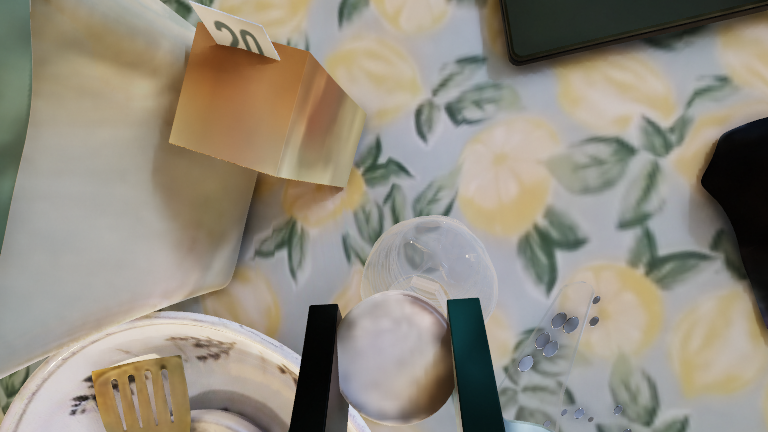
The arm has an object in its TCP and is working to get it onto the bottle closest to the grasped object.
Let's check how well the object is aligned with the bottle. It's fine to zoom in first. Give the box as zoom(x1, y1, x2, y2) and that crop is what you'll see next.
zoom(310, 230, 500, 420)
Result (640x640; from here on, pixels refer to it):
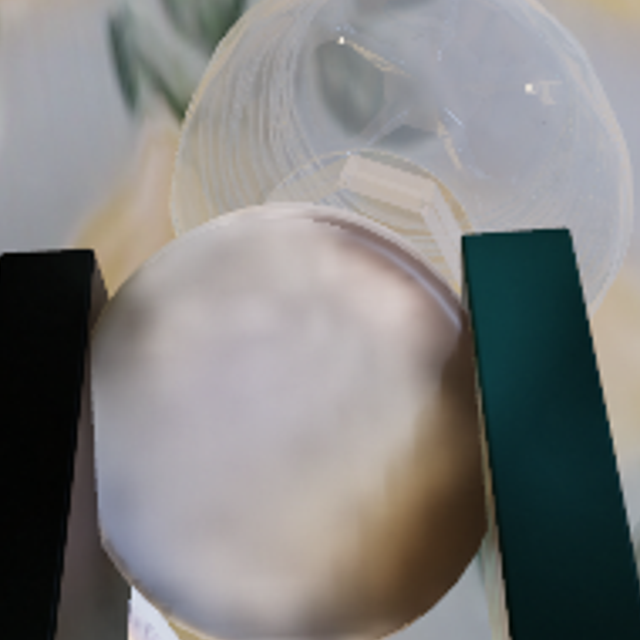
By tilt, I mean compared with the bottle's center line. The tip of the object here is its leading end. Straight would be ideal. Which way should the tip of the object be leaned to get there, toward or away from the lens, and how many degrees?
Toward the lens, 9°
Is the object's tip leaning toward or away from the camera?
It's leaning away from the camera.
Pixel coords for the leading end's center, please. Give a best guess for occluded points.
(296, 394)
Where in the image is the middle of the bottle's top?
(353, 294)
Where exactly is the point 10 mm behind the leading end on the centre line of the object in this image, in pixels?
(288, 423)
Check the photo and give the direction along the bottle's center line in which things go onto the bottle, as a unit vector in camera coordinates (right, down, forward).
[0.16, -0.02, 0.99]
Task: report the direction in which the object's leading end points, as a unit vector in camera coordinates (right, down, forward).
[0.09, 0.12, 0.99]
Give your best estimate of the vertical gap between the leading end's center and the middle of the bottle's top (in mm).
29.2 mm
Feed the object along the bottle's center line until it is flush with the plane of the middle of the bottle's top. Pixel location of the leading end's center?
(336, 289)
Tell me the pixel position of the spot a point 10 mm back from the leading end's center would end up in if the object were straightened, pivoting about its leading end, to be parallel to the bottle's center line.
(277, 445)
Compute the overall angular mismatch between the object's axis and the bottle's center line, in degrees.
10°
